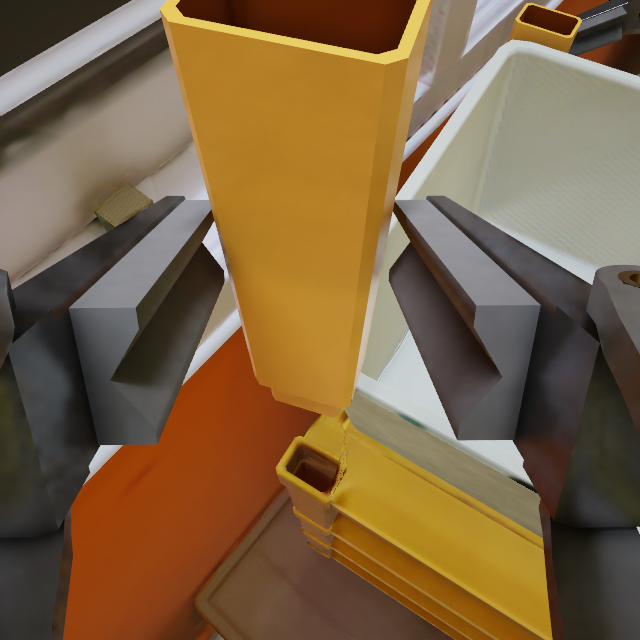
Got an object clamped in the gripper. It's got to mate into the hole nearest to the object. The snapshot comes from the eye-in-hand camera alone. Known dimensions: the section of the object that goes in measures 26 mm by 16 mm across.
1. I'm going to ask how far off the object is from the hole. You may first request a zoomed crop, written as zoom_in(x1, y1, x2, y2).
zoom_in(200, 250, 550, 600)
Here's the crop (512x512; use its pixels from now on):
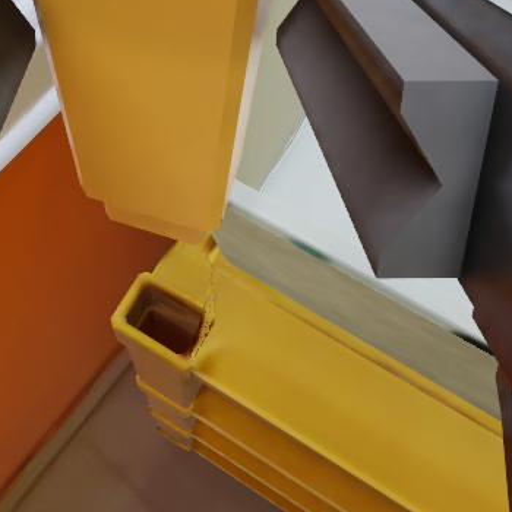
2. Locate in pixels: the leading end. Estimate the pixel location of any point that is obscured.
(162, 204)
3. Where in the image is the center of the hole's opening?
(163, 319)
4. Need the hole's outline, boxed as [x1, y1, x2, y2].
[122, 283, 203, 357]
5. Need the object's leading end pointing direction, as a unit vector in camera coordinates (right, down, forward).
[-0.01, 0.50, 0.87]
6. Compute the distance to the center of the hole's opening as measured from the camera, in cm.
30.8 cm
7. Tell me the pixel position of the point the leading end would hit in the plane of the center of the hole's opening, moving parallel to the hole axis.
(171, 310)
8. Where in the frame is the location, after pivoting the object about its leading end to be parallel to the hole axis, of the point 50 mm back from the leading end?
(154, 114)
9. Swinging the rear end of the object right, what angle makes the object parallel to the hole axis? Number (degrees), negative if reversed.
-1
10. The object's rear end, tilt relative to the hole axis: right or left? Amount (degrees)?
Right, 1°
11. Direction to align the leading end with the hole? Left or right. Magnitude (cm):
Left, 0.31 cm
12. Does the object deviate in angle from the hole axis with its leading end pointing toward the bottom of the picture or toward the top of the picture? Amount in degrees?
Down, 2°
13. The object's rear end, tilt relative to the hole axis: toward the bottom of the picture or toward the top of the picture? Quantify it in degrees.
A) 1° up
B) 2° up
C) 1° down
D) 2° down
B
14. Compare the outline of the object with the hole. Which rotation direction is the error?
Counterclockwise
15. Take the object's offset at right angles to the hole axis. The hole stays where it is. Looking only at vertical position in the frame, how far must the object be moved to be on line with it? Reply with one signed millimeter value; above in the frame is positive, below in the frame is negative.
-3.7 mm
